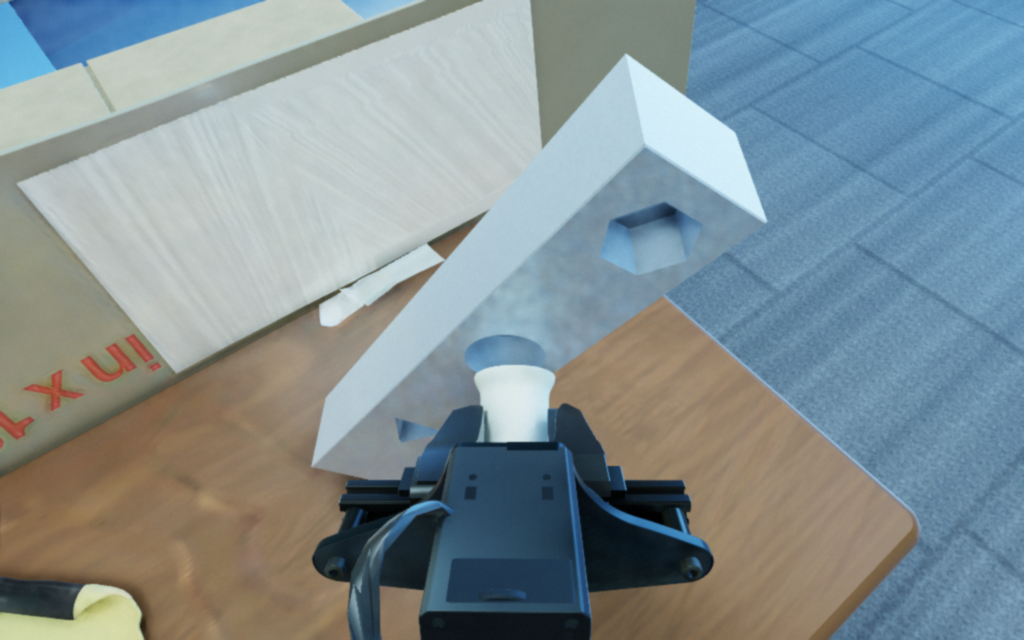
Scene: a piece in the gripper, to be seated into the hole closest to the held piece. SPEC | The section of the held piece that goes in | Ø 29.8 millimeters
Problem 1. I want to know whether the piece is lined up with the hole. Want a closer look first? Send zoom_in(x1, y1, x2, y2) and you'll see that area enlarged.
zoom_in(460, 270, 650, 460)
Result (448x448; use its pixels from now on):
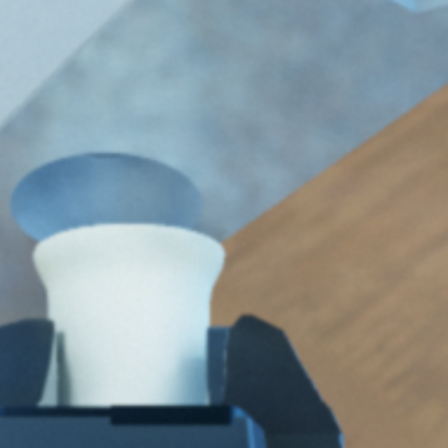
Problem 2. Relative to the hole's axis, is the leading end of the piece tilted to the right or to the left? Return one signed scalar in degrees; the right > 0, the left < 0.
0
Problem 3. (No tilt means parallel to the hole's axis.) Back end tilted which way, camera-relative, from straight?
Away from the camera.
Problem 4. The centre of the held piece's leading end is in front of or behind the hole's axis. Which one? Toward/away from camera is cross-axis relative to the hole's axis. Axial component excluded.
in front
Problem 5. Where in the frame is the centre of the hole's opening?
(106, 207)
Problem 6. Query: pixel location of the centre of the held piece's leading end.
(129, 253)
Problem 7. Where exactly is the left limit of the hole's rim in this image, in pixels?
(10, 207)
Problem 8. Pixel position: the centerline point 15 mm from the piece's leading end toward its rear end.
(129, 347)
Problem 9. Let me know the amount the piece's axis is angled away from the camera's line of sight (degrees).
72
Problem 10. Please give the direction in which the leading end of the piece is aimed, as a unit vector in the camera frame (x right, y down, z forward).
[0.00, -0.92, 0.39]
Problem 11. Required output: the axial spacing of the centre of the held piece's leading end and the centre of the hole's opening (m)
0.0098
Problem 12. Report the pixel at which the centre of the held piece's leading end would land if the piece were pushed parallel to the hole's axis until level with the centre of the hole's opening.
(128, 201)
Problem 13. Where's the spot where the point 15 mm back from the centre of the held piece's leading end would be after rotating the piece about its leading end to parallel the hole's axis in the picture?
(129, 339)
